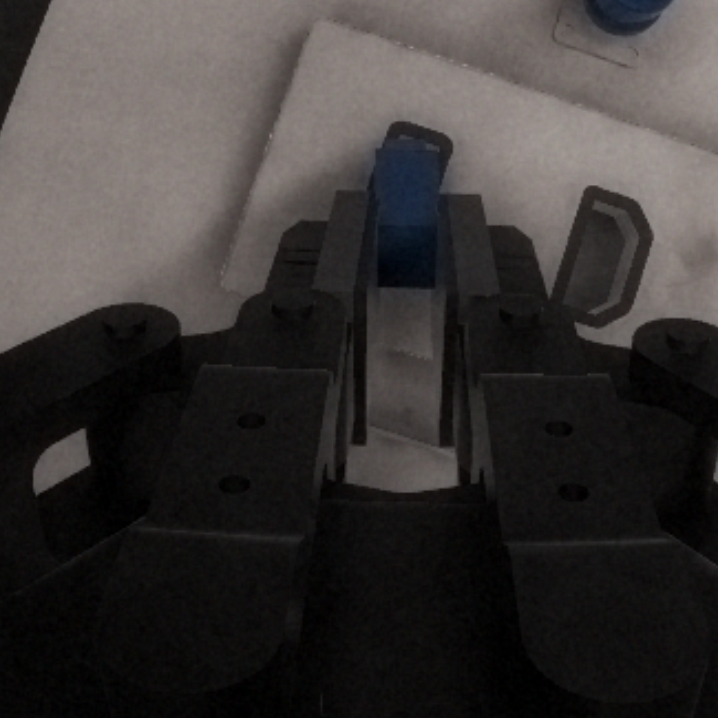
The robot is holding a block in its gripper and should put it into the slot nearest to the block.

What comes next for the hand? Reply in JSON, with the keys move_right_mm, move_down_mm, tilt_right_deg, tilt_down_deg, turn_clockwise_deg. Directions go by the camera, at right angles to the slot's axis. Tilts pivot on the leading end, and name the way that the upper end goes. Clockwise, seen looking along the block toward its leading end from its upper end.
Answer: {"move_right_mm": -0.3, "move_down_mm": -0.2, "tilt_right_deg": 0, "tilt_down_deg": -27, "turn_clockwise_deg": 18}
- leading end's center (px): (404, 190)
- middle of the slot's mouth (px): (402, 192)
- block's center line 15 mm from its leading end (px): (405, 224)
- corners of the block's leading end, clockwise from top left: (385, 138), (425, 138), (423, 239), (384, 239)
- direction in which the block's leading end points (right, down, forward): [-0.04, -0.31, 0.95]

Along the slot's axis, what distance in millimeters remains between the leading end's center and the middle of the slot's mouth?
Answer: Hard to tell from nearly end-on: roughly 0 to 9 mm. A side view would settle it.
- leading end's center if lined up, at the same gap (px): (402, 188)
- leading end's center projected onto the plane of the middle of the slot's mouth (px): (403, 194)
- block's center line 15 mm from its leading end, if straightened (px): (406, 178)
